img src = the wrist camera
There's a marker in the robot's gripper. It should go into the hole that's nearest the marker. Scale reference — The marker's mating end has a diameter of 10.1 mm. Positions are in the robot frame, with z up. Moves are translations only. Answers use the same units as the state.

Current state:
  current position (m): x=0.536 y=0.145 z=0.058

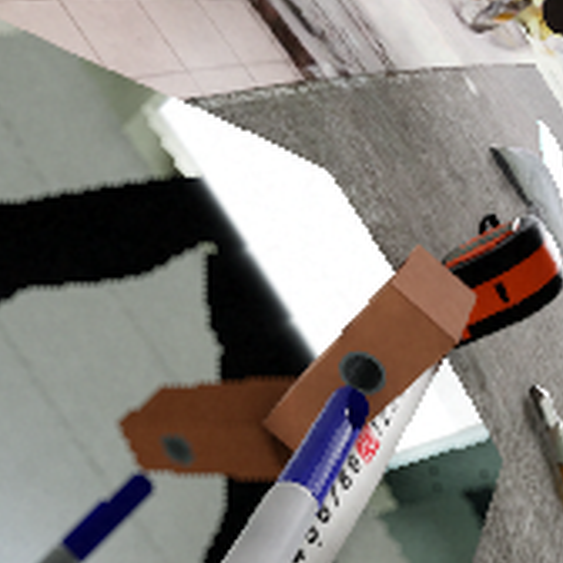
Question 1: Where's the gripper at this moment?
x=0.536 y=0.145 z=0.058
